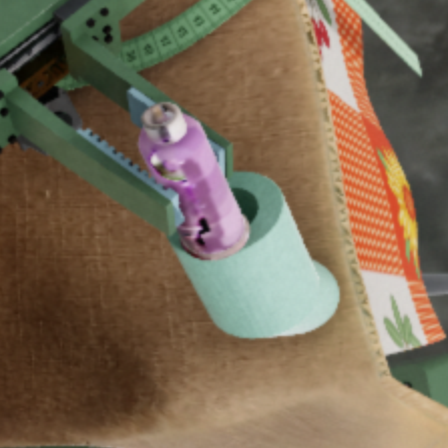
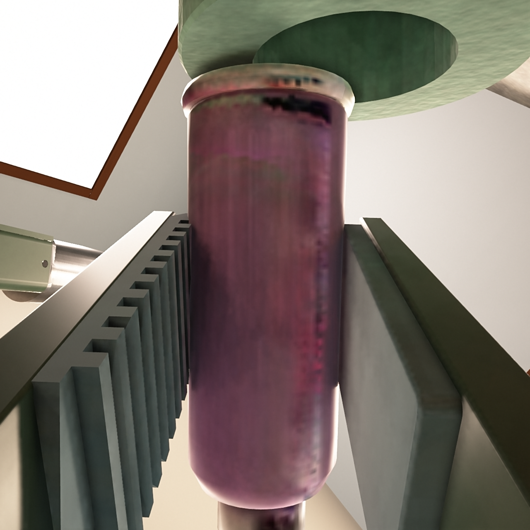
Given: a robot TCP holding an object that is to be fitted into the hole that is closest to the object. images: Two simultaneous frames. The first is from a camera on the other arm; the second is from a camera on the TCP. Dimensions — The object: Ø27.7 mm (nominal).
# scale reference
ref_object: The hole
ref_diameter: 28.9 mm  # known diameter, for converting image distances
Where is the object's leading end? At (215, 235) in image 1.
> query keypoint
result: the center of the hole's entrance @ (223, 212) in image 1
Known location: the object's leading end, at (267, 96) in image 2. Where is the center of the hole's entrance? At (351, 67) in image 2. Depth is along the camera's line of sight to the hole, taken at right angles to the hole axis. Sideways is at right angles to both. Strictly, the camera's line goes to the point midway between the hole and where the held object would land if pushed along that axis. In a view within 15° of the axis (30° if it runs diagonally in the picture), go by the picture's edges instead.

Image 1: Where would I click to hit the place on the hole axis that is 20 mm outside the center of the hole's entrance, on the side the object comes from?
(207, 179)
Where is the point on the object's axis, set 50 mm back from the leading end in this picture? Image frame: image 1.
(179, 150)
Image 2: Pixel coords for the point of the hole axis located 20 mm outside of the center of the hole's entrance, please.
(351, 205)
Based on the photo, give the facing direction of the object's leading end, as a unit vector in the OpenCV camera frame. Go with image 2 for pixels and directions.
[0.00, -1.00, -0.03]
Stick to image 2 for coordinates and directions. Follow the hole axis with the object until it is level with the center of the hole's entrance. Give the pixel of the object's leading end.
(267, 87)
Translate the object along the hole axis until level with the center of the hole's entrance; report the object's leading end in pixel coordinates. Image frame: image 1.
(216, 237)
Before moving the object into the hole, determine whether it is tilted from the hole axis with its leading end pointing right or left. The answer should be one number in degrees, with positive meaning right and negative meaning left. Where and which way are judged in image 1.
-2
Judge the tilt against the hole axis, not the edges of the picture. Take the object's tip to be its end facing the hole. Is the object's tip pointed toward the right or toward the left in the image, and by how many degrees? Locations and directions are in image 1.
Toward the left, 2°
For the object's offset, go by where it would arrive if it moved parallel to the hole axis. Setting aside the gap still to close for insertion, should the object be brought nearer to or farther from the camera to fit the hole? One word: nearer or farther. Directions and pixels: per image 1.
farther
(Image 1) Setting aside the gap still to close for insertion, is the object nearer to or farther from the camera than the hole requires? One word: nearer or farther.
nearer
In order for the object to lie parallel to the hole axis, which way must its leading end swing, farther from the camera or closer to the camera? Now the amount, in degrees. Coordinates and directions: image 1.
Closer, 2 deg
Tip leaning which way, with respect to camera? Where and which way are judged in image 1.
Away from the camera.
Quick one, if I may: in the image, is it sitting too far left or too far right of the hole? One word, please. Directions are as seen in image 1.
left
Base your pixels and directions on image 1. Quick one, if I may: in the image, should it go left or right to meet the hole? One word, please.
right
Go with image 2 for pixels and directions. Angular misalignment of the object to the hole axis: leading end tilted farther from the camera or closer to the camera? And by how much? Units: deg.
Closer, 3 deg
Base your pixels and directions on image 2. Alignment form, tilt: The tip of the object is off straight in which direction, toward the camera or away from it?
The tip is off straight by 3° toward the camera.
